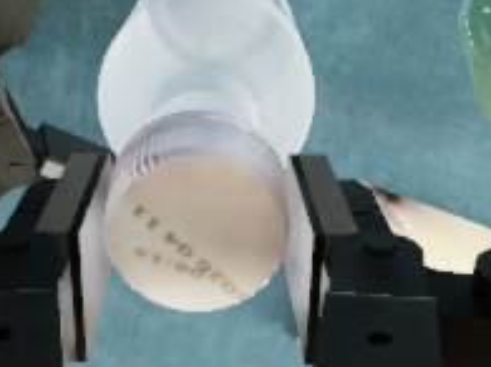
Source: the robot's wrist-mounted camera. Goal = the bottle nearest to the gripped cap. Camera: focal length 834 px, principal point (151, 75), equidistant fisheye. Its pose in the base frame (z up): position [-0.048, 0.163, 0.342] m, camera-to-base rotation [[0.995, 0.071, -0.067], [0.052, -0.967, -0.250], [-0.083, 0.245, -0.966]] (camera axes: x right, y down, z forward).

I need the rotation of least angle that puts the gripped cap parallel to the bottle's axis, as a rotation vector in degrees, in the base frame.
[-3, -1, 0]

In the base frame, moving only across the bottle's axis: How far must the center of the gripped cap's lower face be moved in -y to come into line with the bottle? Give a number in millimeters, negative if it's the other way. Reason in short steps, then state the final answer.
Move right ≈ -0.3 mm, along [1.00, 0.00, 0.00]
Move away from the camera ≈ 0.6 mm, along [0.00, -1.00, 0.00]
y: -0.3 × 0.0 + 0.6 × -1.0 = -0.6 mm
Final answer: 0.6

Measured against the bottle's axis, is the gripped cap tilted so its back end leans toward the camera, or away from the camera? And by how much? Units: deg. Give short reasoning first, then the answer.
If it were straight, the gripped cap would be seen about 22° from end-on
It's seen about 26° from end-on
Its back end leans 26 - 22 = 4° away from the camera, so its leading end points toward the camera
Final answer: away, 4°

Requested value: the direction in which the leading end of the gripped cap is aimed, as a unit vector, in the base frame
[-0.03, 0.06, -1.00]

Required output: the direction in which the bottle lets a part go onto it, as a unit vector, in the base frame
[0.00, 0.00, -1.00]

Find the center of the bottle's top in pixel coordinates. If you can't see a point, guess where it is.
(200, 146)

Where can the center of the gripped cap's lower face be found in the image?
(198, 191)

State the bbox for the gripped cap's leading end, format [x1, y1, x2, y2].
[110, 109, 285, 266]

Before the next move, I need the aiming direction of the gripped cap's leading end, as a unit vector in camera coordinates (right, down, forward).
[0.06, -0.30, 0.95]

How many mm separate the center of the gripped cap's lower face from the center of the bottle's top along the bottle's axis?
27.5 mm

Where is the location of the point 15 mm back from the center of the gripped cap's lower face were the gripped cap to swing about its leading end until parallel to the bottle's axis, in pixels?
(196, 224)

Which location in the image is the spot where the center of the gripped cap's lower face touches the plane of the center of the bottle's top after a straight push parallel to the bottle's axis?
(202, 144)

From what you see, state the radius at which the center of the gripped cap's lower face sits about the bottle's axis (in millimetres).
0.6 mm
